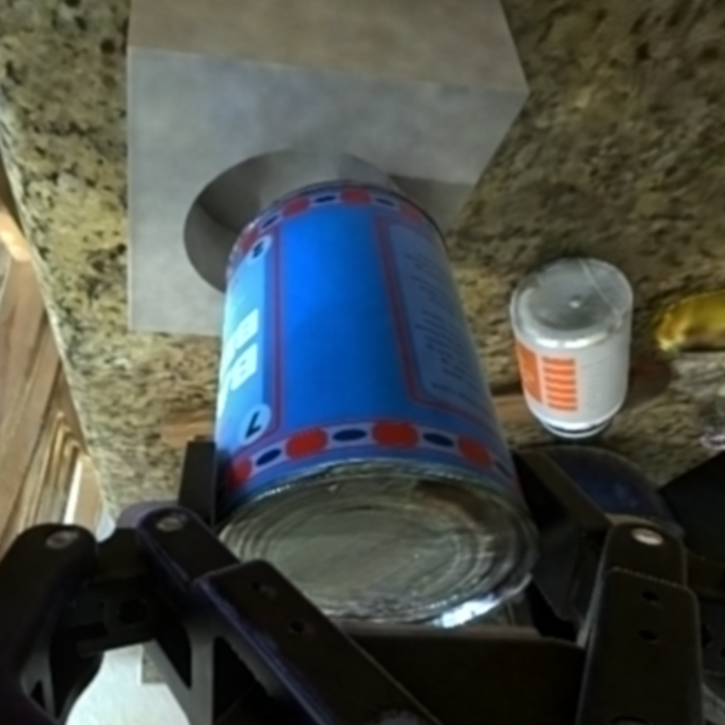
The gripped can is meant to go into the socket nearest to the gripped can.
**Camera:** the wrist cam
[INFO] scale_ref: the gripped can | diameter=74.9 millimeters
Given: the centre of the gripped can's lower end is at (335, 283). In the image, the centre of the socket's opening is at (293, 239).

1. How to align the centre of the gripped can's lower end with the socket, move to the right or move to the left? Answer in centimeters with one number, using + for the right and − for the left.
-1.27

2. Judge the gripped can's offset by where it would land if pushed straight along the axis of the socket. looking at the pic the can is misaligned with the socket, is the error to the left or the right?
to the right

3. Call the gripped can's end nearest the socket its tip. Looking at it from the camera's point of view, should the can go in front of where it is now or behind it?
front

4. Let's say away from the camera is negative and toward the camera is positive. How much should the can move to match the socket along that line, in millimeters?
+7.0 mm

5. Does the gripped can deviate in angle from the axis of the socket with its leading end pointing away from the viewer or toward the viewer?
away
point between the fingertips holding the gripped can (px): (353, 464)
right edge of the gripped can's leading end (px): (448, 270)
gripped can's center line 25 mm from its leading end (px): (340, 330)
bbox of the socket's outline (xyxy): [183, 148, 406, 307]
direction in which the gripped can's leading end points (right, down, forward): [0.05, -0.74, 0.67]
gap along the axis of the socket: 1.55 cm
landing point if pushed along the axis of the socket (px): (331, 248)
